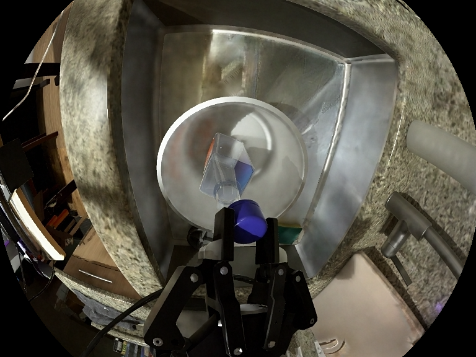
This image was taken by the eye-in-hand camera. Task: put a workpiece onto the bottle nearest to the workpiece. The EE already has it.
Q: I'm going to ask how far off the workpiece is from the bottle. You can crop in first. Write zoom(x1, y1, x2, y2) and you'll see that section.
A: zoom(200, 160, 300, 260)
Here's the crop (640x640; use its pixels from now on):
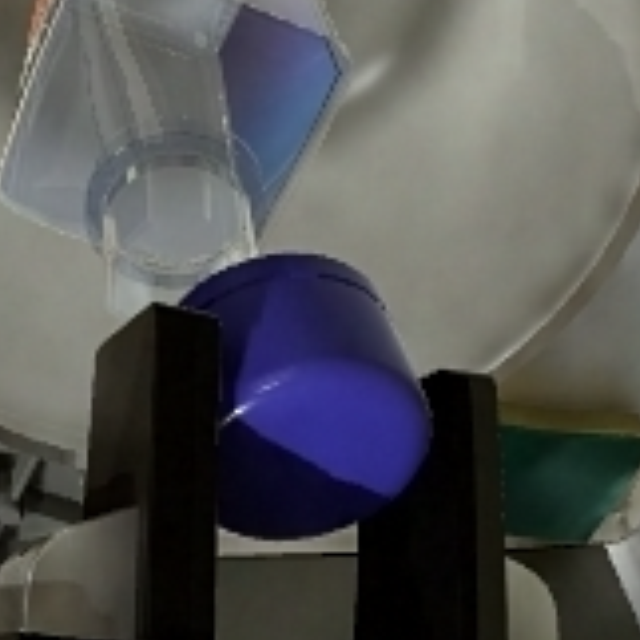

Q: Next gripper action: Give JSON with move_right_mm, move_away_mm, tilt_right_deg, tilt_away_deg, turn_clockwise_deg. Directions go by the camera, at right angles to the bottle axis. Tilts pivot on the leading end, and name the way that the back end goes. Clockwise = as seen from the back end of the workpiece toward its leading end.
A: {"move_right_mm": -12.1, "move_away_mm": 9.5, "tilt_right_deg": -6, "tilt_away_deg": -3, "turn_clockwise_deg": 0}
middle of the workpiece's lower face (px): [272, 348]
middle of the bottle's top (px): [180, 282]
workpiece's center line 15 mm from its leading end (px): [299, 429]
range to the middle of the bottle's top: 17.1 cm
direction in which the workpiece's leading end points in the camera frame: [-0.20, -0.49, 0.85]
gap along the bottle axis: 30 mm
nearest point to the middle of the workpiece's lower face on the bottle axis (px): [189, 410]
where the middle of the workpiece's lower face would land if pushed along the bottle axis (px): [251, 224]
